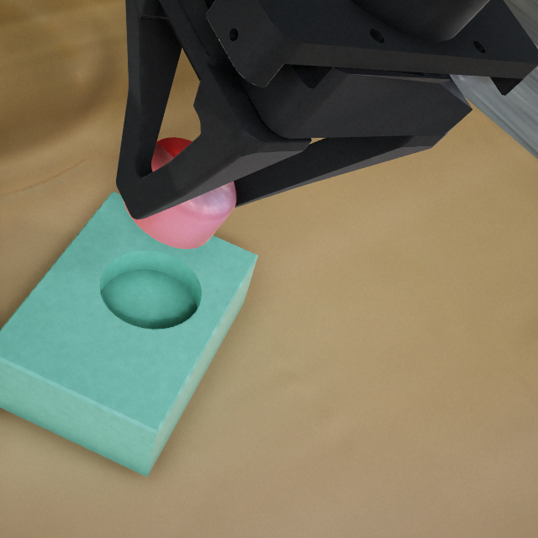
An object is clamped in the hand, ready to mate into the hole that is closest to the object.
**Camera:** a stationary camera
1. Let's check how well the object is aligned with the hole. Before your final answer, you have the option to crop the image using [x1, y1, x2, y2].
[30, 160, 260, 390]
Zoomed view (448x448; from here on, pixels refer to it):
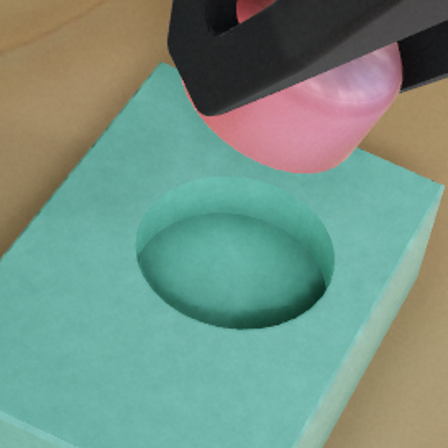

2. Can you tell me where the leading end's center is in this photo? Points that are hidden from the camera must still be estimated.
(271, 93)

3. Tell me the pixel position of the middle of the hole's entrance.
(236, 250)

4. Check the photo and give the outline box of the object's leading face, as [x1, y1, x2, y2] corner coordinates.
[179, 16, 358, 173]

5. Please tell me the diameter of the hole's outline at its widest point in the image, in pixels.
200

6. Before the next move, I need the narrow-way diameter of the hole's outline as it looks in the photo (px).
150

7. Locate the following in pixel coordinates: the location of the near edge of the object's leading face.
(260, 165)

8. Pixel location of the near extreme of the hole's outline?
(222, 329)

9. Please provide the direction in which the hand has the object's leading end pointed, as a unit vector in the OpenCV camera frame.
[-0.52, 0.56, 0.64]

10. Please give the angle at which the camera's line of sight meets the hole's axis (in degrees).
39

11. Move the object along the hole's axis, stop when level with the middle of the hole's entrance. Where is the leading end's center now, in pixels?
(252, 204)

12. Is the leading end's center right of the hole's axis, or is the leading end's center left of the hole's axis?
Right

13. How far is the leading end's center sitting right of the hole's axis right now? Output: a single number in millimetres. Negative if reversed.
1

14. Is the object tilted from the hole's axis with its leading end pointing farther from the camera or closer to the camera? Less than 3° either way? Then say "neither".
neither

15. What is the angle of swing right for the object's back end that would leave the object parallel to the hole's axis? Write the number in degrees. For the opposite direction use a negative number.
-20

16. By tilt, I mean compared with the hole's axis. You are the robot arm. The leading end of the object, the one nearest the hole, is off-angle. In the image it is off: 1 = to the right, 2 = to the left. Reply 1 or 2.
2

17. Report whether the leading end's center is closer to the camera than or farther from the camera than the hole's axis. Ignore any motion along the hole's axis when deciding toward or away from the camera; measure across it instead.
Farther
